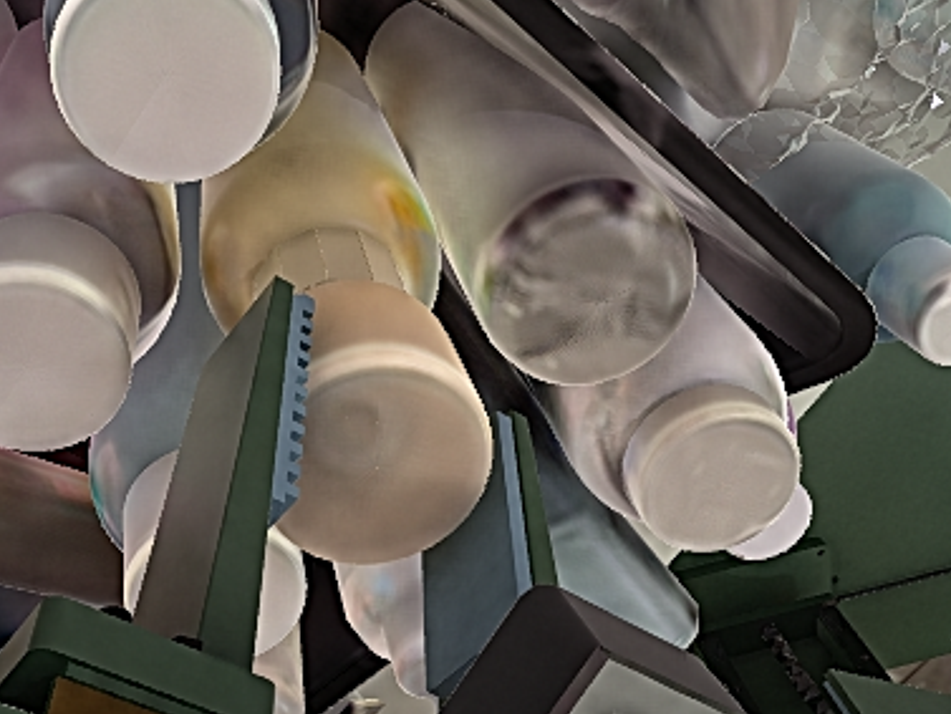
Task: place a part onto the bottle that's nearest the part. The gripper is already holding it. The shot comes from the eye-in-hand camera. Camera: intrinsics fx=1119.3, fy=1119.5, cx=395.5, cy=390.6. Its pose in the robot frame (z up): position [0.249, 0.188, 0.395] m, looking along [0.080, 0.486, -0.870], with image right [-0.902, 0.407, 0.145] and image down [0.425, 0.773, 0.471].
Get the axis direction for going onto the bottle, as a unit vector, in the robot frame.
[0.00, 0.00, -1.00]
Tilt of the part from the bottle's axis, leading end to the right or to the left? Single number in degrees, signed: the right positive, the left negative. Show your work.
Leading end at (348, 381)
30 mm back along its center line: (376, 462)
If it were straight, that would be at (369, 468)
The difference has a component of 8.3 px to the right
At about 6.3 px/mm, that's 8.3 / 6.3 = 1.3 mm
Its back end leans asin(1.3 / 30) = 2° that way, so its leading end points to the left
Final answer: -2
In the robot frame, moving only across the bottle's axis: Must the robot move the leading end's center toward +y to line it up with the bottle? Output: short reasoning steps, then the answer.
Move to the right ≈ -0.1 mm, along [-0.97, 0.24, 0.00]
Move further from the camera ≈ 3.3 mm, along [0.24, 0.97, 0.00]
y: -0.1 × 0.24 + 3.3 × 0.97 = 3.2 mm
Final answer: yes
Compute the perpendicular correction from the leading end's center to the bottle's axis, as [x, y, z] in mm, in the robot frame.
[0.9, 3.2, 0.0]
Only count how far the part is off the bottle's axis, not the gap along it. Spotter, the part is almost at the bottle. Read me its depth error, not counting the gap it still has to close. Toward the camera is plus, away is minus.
+3.3 mm
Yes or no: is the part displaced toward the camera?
Yes
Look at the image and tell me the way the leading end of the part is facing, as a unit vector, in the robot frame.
[0.05, 0.02, -1.00]
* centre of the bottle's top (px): (342, 357)
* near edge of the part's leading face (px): (325, 282)
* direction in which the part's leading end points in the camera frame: [-0.18, -0.43, 0.88]
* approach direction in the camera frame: [-0.14, -0.47, 0.87]
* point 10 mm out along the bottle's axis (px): (348, 381)
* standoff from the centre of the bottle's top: 16.2 mm
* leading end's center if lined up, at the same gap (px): (351, 396)
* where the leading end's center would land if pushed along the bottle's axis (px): (339, 342)
